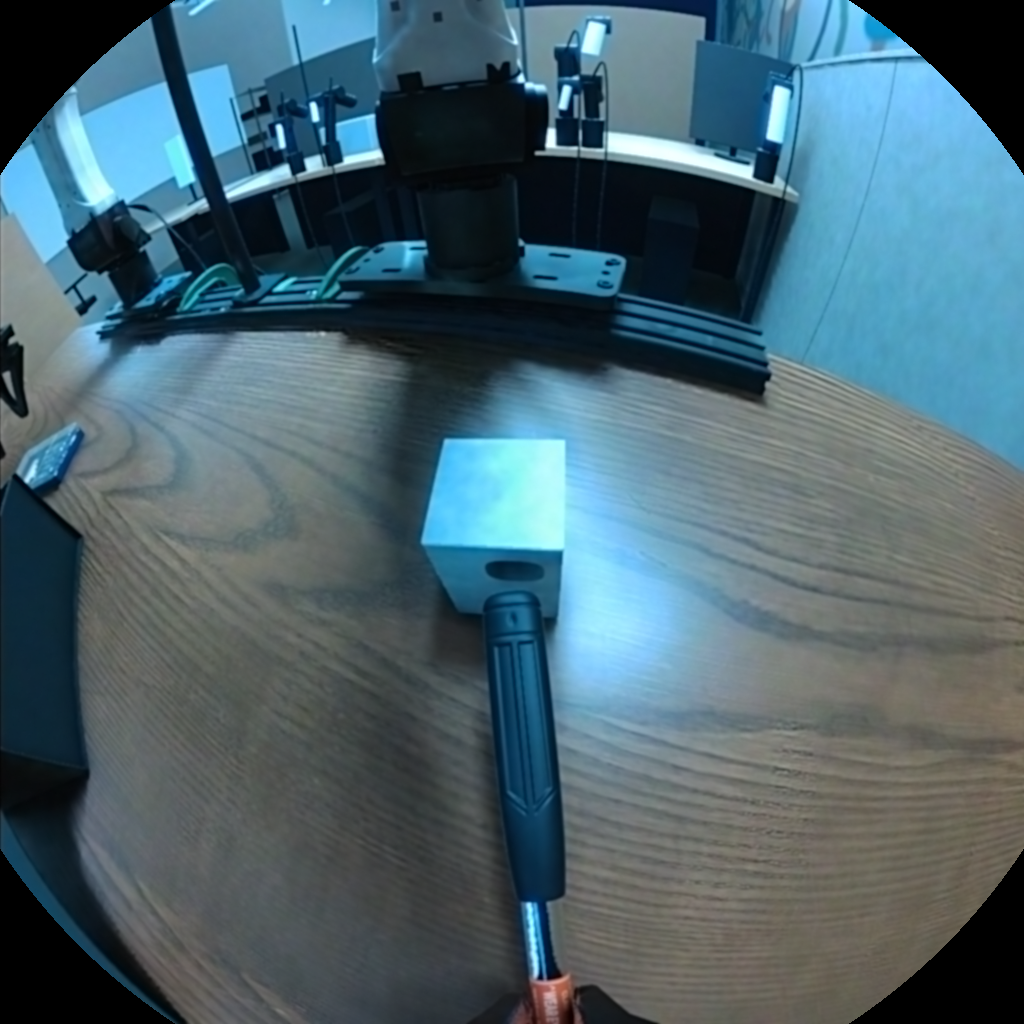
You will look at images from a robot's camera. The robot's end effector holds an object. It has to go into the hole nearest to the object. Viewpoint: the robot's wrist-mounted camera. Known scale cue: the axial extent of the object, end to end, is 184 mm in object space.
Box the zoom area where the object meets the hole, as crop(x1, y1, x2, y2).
crop(330, 410, 720, 800)
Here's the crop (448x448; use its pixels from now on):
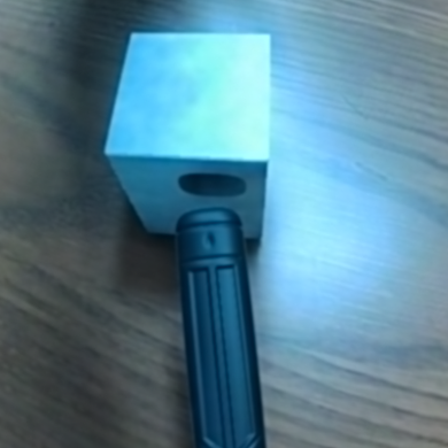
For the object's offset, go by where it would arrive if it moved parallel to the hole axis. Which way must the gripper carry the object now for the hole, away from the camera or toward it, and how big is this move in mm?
Away from the camera, 11.3 mm.
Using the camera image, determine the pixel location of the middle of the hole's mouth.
(212, 185)
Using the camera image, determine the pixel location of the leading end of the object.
(207, 211)
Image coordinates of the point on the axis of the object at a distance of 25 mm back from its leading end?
(217, 313)
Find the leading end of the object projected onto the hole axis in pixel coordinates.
(208, 227)
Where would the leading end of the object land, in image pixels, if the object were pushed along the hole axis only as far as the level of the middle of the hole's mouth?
(211, 166)
